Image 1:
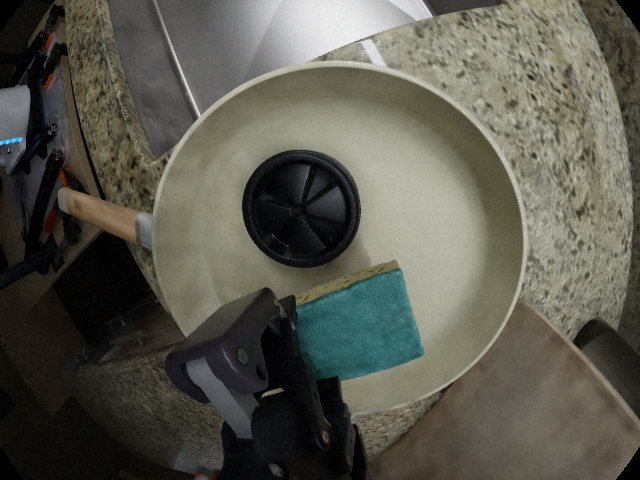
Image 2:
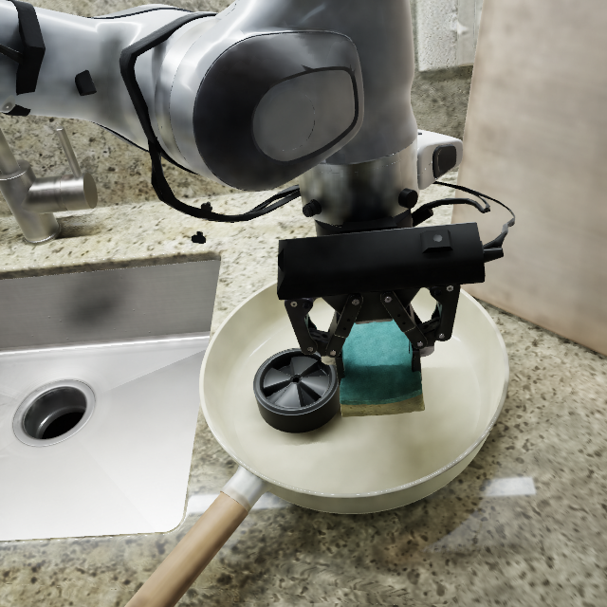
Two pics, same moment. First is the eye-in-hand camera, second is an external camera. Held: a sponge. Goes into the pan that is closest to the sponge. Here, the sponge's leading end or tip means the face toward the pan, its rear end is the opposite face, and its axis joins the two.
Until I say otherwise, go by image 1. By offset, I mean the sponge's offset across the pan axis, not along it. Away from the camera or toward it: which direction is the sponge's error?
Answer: Away from the camera.

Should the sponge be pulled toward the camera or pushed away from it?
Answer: pulled

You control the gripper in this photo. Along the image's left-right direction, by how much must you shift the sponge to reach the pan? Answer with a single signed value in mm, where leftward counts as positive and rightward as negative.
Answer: +3.9 mm

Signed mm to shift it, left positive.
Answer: 3.9 mm
